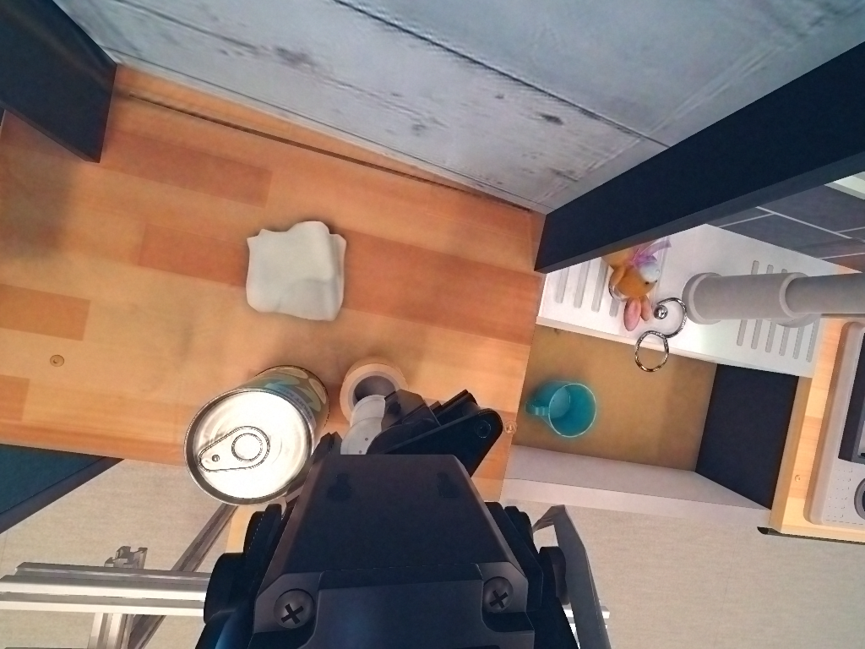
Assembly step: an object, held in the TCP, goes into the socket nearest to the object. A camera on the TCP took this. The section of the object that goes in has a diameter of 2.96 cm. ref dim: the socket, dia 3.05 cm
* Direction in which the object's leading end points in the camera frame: [-0.16, -0.01, 0.99]
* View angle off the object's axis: 16°
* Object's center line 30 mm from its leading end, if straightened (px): [376, 437]
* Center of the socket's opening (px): [375, 397]
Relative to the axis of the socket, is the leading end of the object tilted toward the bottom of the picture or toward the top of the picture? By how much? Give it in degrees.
Down, 2°
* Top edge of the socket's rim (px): [374, 375]
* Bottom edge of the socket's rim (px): [375, 419]
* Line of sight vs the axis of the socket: 14°
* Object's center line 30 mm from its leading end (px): [374, 435]
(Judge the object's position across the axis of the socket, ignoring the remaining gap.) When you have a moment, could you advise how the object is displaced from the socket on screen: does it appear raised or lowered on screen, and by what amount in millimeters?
Lowered, 5.5 mm
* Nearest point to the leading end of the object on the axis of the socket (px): [375, 409]
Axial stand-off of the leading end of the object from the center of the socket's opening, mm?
Hard to tell from nearly end-on: roughly 12 to 37 mm. A look from the side would help.
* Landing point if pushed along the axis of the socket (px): [374, 405]
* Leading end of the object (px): [375, 418]
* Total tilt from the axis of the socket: 2°
